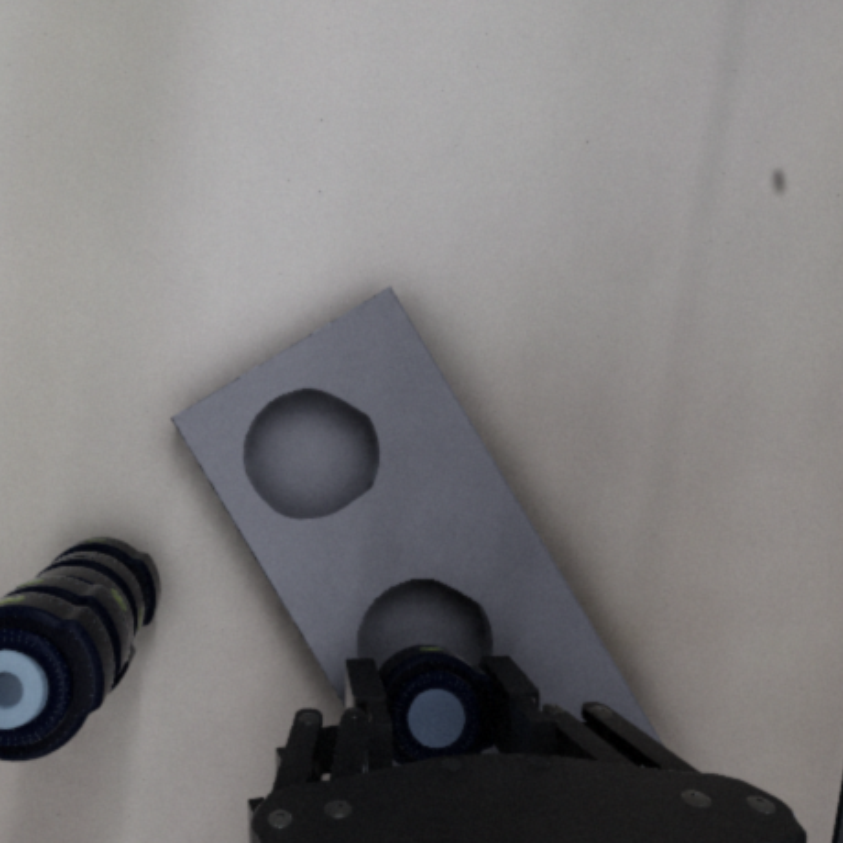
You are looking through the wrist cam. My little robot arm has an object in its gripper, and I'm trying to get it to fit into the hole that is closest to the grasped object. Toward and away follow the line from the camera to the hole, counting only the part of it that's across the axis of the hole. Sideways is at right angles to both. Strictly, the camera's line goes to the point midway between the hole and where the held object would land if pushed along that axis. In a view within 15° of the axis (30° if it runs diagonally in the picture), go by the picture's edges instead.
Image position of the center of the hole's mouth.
[425, 643]
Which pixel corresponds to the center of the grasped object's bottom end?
[428, 701]
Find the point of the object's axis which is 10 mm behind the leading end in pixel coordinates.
[438, 715]
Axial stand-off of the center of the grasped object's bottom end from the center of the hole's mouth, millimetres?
7 mm
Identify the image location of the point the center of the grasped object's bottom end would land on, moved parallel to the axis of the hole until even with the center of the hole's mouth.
[423, 691]
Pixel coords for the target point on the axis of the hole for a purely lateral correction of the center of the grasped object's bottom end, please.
[430, 652]
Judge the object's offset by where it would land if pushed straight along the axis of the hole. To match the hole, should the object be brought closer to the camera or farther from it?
Closer
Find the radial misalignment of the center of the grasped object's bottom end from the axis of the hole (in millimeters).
13 mm
